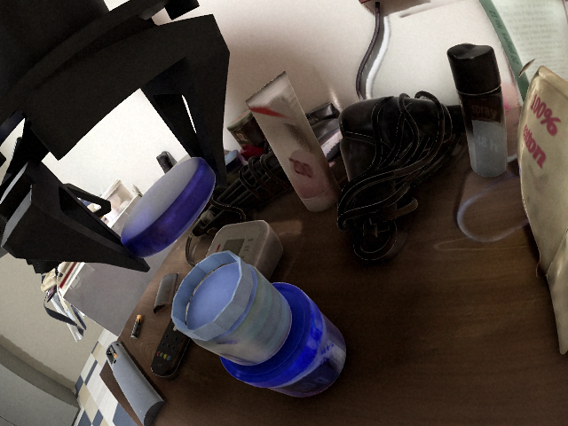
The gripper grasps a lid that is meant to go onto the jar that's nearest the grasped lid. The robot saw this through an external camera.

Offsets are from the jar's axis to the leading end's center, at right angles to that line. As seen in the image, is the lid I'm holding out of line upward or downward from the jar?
upward

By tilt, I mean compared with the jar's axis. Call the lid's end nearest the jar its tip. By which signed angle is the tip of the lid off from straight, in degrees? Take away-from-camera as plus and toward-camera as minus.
+4°

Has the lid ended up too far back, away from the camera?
Yes
